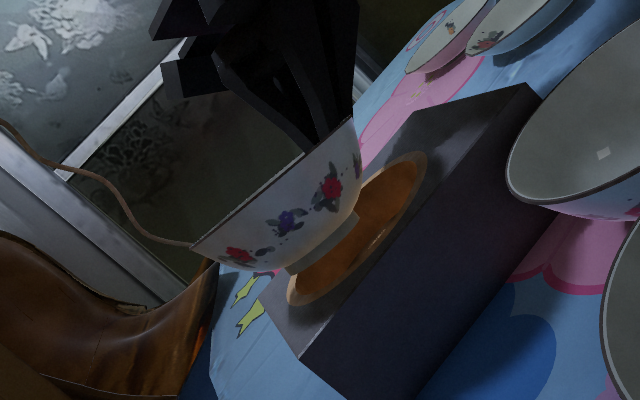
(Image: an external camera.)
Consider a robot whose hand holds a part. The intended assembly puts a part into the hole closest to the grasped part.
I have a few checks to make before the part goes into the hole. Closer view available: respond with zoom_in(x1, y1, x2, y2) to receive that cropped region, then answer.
zoom_in(130, 30, 500, 400)
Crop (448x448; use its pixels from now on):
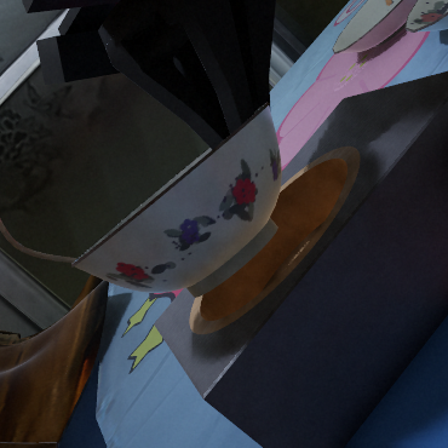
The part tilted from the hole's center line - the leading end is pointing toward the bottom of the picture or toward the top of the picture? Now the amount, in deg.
9° down
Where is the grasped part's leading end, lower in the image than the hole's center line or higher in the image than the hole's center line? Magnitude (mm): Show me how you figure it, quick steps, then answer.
Leading end at (235, 261), hole at (270, 236)
Gap along the axis ≈ 5.8 mm
Pushed straight in, it lands at (247, 271)
Its miss has a component of 41.4 px toward the bottom of the picture
Scale that way ≈ 2.7 px/mm
Offset = 41.4 / 2.7 = 15.3 mm
Answer: 15.3 mm lower
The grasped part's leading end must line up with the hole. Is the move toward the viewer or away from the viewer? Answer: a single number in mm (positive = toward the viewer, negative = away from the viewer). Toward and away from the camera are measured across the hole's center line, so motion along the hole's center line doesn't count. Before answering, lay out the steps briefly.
Leading end at (235, 261), hole at (270, 236)
Gap along the axis ≈ 5.8 mm
Pushed straight in, it lands at (247, 271)
Its miss has a component of 4.8 px toward the viewer
Scale that way ≈ 0.73 px/mm
Offset = 4.8 / 0.73 = 6.6 mm
Answer: -6.6
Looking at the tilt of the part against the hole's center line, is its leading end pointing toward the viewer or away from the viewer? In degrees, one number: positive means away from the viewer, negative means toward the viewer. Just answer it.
-6
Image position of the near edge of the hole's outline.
(297, 256)
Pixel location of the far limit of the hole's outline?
(250, 222)
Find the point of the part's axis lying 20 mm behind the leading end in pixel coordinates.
(200, 219)
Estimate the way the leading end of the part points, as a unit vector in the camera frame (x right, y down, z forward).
[0.64, 0.77, 0.09]
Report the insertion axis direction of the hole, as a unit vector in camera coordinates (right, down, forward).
[0.73, 0.65, 0.20]
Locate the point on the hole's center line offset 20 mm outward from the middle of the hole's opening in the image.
(231, 202)
